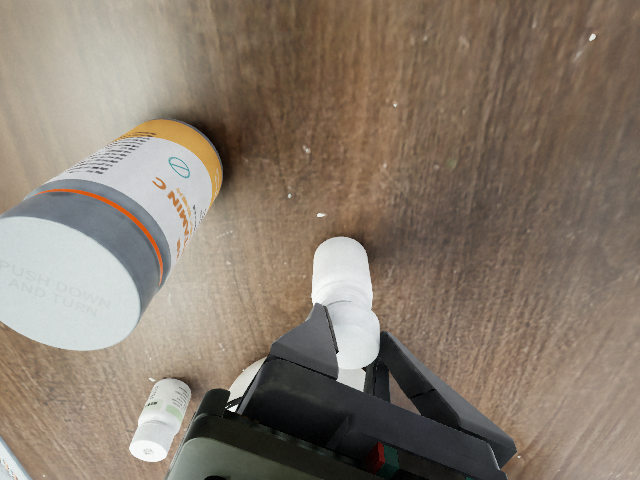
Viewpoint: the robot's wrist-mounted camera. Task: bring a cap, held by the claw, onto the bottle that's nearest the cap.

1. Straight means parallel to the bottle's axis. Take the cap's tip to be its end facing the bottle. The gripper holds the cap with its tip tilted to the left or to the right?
The tip is tilted to the right.
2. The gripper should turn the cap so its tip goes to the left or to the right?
So the tip goes to the left.
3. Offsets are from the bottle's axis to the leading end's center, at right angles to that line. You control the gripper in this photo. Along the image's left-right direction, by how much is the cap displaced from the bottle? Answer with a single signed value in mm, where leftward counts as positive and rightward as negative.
-2.6 mm
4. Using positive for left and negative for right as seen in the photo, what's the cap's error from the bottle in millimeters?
-2.6 mm
